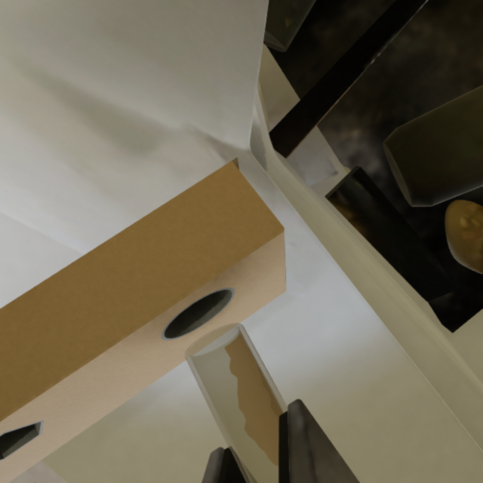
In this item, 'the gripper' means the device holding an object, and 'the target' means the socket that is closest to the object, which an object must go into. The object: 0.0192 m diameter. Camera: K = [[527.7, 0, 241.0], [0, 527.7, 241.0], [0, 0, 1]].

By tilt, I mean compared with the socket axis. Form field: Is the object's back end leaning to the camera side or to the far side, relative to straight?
The back end leans 4° to the camera side.
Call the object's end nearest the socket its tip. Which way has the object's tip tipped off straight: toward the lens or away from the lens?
Away from the lens, by 4°.
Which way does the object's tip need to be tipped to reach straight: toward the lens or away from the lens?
Toward the lens, by 4°.
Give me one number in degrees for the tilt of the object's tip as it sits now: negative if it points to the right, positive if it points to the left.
-6°
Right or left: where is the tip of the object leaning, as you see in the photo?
right
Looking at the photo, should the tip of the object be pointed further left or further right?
It should be pointed further left.
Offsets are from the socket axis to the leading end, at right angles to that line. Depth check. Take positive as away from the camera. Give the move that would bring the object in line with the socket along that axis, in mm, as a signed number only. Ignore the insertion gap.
-10
